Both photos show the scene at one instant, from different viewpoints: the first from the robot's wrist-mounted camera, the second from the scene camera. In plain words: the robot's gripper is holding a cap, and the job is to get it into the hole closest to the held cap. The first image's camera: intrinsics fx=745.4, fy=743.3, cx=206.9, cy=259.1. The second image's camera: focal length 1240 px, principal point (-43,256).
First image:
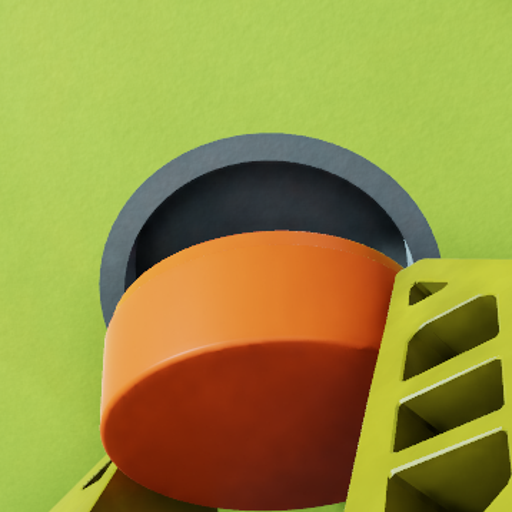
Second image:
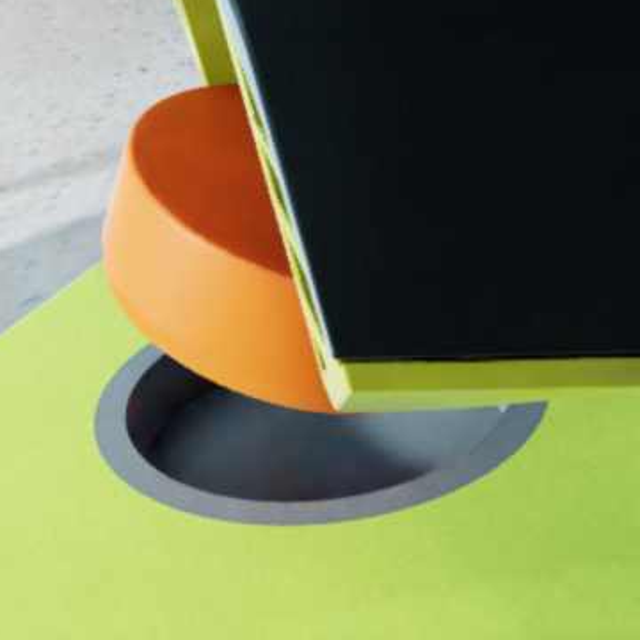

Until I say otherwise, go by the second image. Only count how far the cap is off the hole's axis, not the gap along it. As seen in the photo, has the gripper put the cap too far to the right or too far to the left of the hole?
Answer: It has put it too far to the left.
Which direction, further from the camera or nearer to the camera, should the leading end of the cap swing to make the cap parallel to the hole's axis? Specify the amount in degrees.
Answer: nearer, 10°
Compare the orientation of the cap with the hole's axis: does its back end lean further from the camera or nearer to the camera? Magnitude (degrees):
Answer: nearer, 10°
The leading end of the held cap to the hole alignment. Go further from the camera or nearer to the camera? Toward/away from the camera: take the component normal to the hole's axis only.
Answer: nearer
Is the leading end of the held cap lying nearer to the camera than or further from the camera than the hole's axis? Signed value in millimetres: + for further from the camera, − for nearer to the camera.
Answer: 1
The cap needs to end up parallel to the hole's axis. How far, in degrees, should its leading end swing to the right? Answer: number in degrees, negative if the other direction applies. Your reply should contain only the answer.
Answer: 23
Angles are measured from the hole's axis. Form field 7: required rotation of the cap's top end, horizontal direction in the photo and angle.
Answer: Left, 23°
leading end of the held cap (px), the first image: (268,337)
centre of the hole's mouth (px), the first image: (267,300)
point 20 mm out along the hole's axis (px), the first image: (265,359)
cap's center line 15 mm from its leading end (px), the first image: (275,421)
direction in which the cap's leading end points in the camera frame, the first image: [-0.01, -0.75, 0.66]
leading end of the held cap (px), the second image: (283,288)
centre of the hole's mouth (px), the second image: (308,388)
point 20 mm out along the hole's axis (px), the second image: (286,261)
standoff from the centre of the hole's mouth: 16 mm
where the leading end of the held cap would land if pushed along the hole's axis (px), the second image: (301,385)
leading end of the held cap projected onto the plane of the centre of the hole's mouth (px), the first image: (270,293)
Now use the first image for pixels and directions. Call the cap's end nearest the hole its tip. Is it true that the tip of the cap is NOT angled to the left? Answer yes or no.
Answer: no
